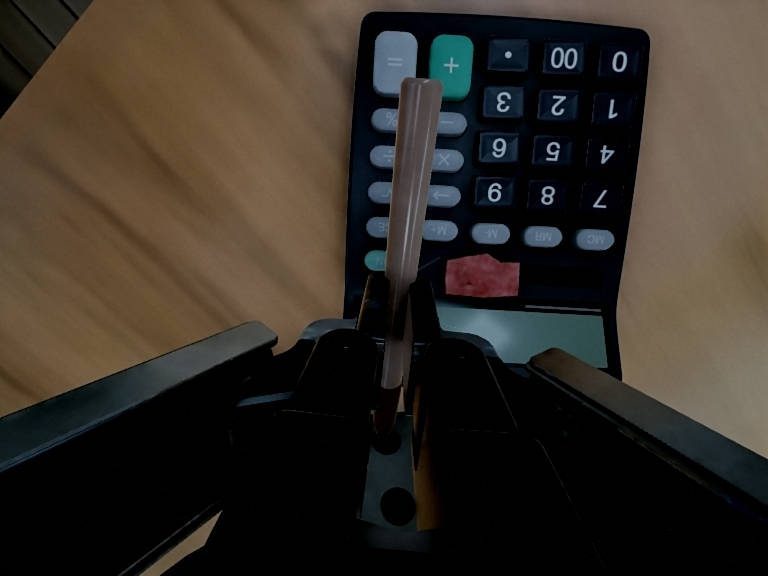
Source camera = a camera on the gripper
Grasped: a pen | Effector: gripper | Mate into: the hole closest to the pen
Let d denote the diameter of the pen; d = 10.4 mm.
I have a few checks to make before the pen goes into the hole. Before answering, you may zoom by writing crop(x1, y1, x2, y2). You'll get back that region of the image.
crop(330, 370, 430, 470)
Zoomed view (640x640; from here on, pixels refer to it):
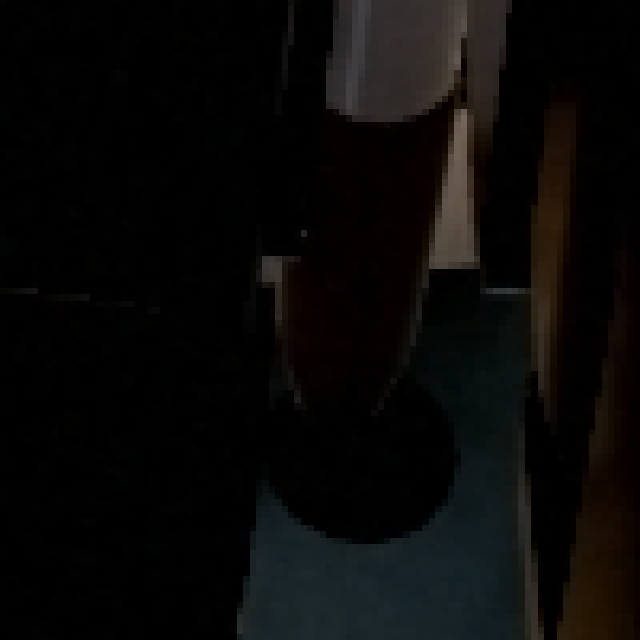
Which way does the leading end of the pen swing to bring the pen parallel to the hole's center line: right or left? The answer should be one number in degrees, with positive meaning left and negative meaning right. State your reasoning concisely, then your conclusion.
Leading end at (335, 425)
30 mm back along its center line: (371, 108)
If it were straight, that would be at (372, 108)
The difference has a component of 1.4 px left
At about 17.12 px/mm, that's 1.4 / 17.12 = 0.1 mm
Its back end leans asin(0.1 / 30) = 0° that way
=> 0
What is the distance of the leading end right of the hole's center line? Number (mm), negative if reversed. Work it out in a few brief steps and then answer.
Leading end at (335, 425), hole at (360, 449)
Gap along the axis ≈ 2.1 mm
Pushed straight in, it lands at (332, 445)
Its miss has a component of 27.7 px left
Scale that way ≈ 15.09 px/mm
Offset = 27.7 / 15.09 = 1.8 mm
=> -1.8
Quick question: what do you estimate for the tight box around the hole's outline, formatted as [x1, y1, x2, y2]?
[262, 363, 457, 543]
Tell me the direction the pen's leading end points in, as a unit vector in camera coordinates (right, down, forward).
[-0.07, 0.85, 0.52]
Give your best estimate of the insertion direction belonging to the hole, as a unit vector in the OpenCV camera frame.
[-0.08, 0.85, 0.52]
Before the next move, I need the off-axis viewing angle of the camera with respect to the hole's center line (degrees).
34
